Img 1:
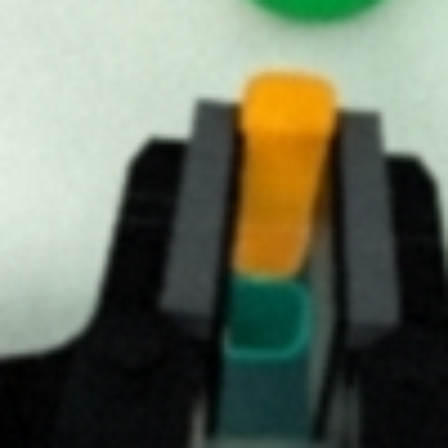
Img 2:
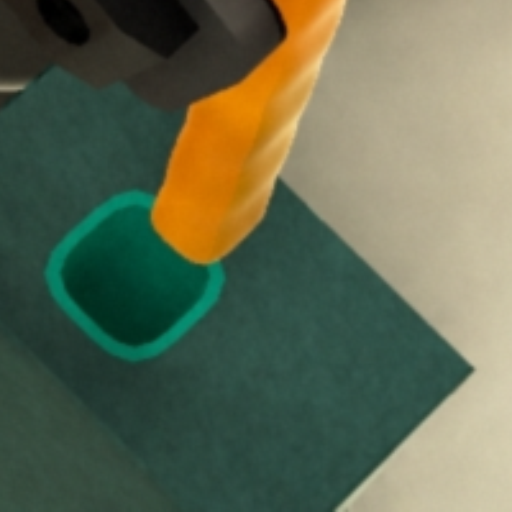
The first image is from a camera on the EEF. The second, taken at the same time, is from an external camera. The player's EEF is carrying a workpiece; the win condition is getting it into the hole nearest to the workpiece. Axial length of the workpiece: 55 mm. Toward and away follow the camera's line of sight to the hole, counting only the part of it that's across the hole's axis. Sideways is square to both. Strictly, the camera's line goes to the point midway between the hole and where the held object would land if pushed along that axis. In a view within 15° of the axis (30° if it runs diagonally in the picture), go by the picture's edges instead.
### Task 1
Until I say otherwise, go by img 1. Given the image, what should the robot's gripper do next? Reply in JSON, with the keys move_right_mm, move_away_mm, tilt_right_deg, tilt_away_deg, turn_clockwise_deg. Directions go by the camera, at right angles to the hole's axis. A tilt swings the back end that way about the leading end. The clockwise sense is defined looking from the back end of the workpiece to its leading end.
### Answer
{"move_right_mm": -2.0, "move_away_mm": -2.3, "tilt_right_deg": -3, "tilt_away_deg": 9, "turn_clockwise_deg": 0}
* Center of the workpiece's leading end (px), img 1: x=266, y=253
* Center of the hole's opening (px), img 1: x=256, y=316
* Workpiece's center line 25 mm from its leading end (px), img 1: x=276, y=195
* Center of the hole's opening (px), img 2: x=135, y=275
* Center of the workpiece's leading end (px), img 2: x=204, y=220
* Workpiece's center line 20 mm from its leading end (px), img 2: x=241, y=121
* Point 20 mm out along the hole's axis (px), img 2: x=199, y=192
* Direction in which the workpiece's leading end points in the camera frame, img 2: [-0.18, 0.53, 0.83]
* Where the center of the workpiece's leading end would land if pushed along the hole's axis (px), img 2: x=141, y=301
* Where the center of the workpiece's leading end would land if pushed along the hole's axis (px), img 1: x=267, y=304
